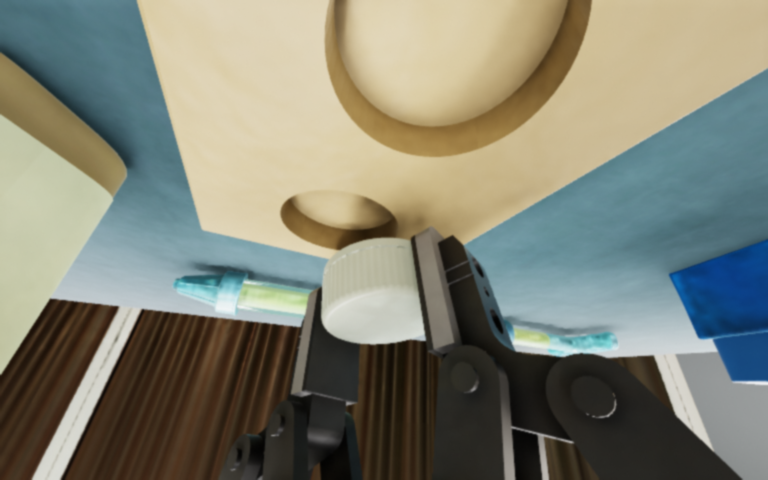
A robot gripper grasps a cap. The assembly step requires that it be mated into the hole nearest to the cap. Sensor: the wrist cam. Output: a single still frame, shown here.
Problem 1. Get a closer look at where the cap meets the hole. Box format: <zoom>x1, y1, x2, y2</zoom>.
<zoom>220, 80, 530, 390</zoom>
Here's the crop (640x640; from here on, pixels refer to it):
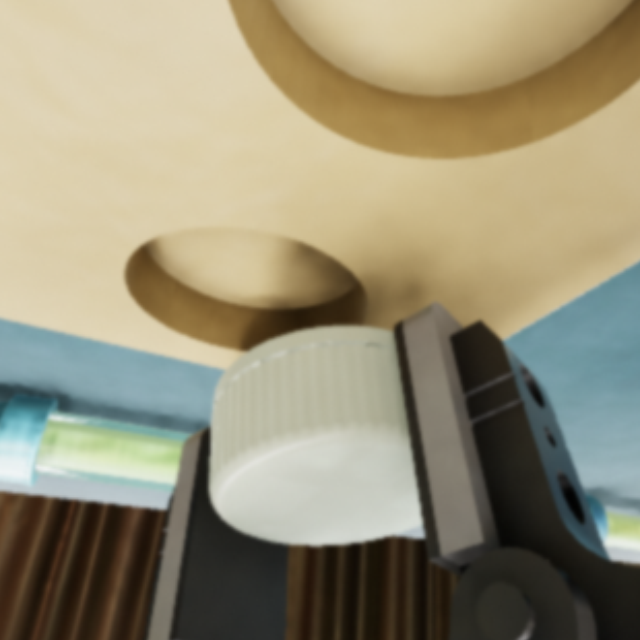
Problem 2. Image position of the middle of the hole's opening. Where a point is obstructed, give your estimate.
(249, 301)
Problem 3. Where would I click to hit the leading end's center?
(332, 400)
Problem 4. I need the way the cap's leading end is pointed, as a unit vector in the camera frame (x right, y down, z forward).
[-0.09, -0.76, 0.65]
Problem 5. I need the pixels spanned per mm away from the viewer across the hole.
2.7
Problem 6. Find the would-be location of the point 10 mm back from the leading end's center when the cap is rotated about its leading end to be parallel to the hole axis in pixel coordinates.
(328, 456)
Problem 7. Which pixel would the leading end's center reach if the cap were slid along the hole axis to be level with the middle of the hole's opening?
(338, 320)
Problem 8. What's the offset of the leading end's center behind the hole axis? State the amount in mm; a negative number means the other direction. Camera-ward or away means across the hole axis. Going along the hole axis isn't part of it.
3.3
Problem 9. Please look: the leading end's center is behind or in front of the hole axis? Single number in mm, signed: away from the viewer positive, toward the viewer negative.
3.3
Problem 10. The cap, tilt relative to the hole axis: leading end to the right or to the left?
Left
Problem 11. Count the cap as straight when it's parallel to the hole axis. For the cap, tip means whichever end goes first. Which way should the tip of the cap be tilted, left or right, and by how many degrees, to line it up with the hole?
Right, 7.0 degrees
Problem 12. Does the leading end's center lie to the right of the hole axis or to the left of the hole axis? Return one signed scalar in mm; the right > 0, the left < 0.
16.9
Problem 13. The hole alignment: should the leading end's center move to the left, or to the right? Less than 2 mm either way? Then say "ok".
Left
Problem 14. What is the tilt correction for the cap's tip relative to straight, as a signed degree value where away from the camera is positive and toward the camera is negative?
-13.7°
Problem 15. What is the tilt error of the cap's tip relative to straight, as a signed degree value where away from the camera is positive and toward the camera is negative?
+13.7°
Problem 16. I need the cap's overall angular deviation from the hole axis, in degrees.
15.3
